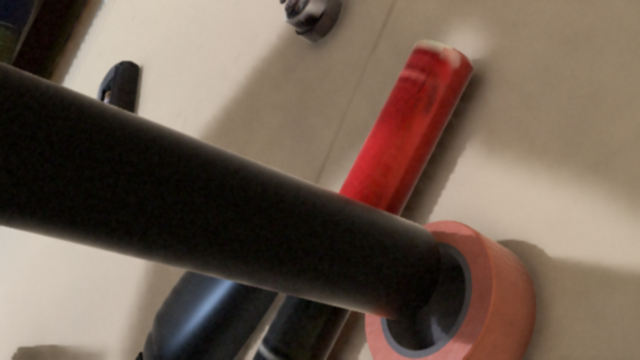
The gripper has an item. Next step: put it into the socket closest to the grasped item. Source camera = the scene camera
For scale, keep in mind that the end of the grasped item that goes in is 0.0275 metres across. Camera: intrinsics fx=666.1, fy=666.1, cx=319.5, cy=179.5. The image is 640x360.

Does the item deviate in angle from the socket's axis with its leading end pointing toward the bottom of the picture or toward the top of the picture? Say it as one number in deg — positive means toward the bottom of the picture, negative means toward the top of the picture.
-6.1

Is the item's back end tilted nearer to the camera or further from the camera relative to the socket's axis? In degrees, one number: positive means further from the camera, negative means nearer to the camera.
-6.7

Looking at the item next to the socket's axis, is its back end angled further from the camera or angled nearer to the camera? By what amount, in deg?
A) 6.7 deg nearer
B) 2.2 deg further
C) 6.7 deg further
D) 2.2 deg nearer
A

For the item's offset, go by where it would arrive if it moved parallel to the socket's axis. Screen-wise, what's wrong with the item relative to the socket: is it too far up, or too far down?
It's too far up on the screen.

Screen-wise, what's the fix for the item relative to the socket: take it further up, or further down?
Take it further down on the screen.

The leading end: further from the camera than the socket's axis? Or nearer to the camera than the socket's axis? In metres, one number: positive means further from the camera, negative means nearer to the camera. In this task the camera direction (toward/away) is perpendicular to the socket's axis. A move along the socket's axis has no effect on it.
+0.0072

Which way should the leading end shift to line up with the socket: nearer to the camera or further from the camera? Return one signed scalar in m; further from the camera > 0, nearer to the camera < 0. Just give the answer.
-0.0072
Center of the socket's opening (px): (423, 298)
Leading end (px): (402, 270)
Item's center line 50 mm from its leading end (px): (263, 227)
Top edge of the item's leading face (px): (420, 224)
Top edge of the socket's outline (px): (445, 250)
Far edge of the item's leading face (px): (370, 256)
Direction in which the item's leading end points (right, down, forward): [0.73, 0.29, 0.62]
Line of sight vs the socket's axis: 46.4 deg
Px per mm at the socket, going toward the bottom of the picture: 3.7
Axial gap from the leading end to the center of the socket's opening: 0.0047 m
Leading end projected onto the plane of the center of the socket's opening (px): (414, 276)
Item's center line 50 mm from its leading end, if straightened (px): (260, 200)
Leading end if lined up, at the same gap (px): (411, 292)
